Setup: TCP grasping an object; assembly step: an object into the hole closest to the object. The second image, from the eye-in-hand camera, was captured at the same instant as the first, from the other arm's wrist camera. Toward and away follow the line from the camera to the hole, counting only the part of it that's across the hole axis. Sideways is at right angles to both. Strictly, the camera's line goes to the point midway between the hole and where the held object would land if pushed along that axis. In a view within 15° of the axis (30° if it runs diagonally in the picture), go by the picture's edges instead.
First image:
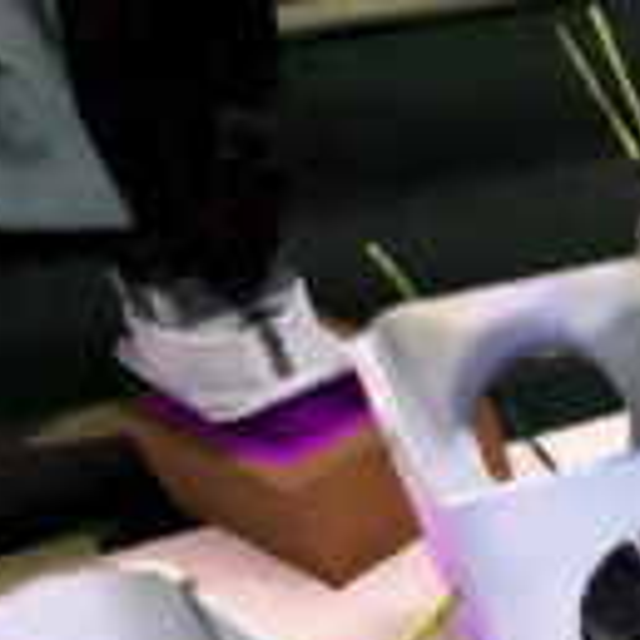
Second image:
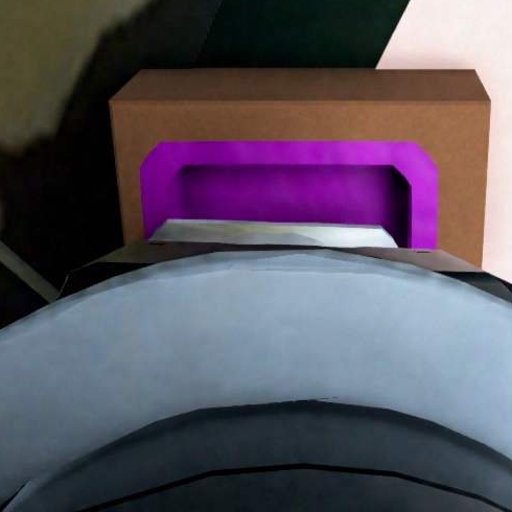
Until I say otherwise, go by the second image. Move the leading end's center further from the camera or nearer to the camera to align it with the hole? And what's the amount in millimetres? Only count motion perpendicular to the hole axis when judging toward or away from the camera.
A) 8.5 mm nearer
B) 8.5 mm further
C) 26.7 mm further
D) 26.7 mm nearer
A

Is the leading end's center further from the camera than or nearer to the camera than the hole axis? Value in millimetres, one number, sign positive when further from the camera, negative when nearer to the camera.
8.5

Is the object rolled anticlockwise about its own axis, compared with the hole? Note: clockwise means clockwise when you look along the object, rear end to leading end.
No

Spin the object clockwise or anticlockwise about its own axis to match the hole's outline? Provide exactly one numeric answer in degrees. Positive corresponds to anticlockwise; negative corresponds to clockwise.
4

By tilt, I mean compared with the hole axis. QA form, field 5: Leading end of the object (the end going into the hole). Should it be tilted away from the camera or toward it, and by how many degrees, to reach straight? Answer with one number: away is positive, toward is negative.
-2°
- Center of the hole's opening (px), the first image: (291, 391)
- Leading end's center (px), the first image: (243, 362)
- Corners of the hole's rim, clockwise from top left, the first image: (165, 400), (302, 335), (415, 382), (280, 456)
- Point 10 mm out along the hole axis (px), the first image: (274, 354)
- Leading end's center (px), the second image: (272, 323)
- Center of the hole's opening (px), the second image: (291, 269)
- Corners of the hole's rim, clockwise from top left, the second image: (163, 164), (413, 164), (408, 366), (180, 365)
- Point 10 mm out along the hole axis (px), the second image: (287, 290)
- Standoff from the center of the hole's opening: 9.9 mm
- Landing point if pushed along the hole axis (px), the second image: (276, 302)
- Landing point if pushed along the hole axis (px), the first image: (261, 399)

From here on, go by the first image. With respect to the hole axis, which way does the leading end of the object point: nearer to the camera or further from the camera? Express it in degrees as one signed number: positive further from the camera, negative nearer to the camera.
3
